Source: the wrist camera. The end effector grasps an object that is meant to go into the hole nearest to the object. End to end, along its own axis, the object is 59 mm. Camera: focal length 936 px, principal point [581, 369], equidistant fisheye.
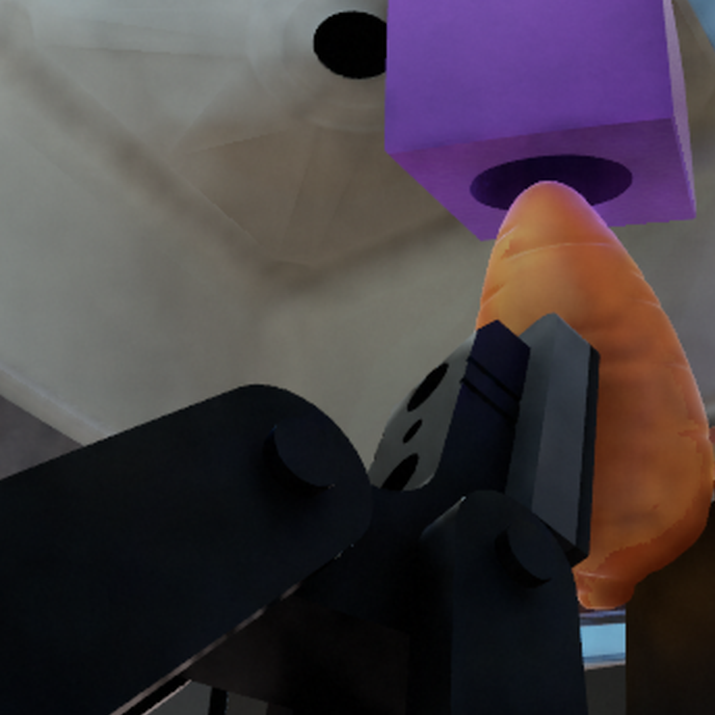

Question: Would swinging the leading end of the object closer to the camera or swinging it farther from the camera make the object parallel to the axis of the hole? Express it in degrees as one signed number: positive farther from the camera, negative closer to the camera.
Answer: -7
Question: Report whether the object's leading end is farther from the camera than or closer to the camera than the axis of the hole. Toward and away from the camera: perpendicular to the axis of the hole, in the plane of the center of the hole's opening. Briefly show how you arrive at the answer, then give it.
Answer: Leading end at [547, 186], hole at [551, 186]
Gap along the axis ≈ 6.4 mm
Pushed straight in, it lands at [545, 145]
Its miss has a component of 40.8 px closer to the camera
Scale that way ≈ 2.32 px/mm
Offset = 40.8 / 2.32 = 17.6 mm
Answer: Closer
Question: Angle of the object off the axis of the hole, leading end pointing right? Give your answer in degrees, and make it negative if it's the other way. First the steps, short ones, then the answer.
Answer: Leading end at [547, 186]
50 mm back along its center line: [602, 538]
If it were straight, that would be at [564, 543]
The difference has a component of 37.8 px right
At about 7.64 px/mm, that's 37.8 / 7.64 = 4.9 mm
Its rear end leans asin(4.9 / 50) = 6° that way, so its leading end points left
Answer: -6
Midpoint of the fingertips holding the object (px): [614, 496]
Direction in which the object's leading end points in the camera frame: [-0.15, -0.95, 0.27]
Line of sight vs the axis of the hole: 70°
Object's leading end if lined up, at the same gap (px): [553, 223]
